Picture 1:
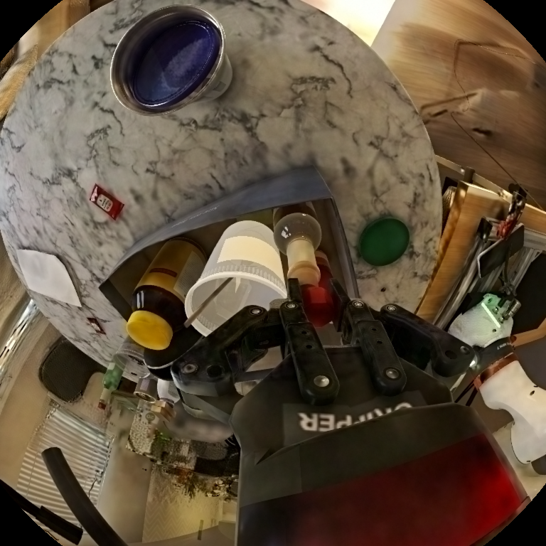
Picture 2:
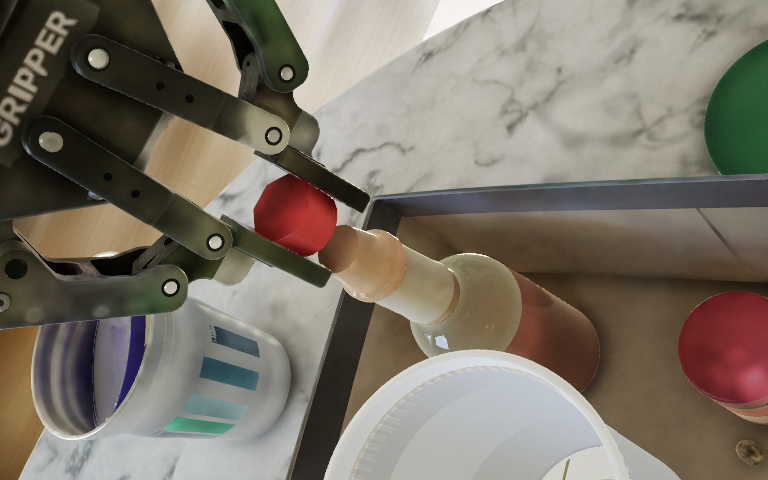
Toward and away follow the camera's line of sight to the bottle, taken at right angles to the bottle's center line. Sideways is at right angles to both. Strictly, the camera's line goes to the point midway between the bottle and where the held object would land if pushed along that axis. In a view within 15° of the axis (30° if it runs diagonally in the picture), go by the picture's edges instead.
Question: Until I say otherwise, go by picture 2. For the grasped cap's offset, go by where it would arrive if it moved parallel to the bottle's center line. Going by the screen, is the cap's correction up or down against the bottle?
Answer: The correction is down on the screen.
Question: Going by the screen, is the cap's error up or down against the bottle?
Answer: The error is up on the screen.
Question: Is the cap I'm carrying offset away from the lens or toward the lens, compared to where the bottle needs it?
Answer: It's offset away from the lens.
